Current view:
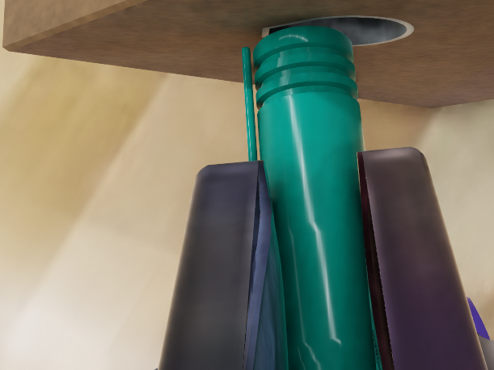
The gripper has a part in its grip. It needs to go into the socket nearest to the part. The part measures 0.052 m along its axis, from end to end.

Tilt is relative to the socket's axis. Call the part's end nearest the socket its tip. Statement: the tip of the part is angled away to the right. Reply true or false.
false
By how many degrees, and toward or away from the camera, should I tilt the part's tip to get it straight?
13 degrees, toward the camera.
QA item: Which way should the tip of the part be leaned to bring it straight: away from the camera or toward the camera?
The tip should be leaned 13° toward the camera.
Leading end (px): (296, 46)
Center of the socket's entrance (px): (337, 32)
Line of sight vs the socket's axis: 77°
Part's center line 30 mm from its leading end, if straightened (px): (301, 305)
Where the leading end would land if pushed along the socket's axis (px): (295, 31)
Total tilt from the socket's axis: 14°
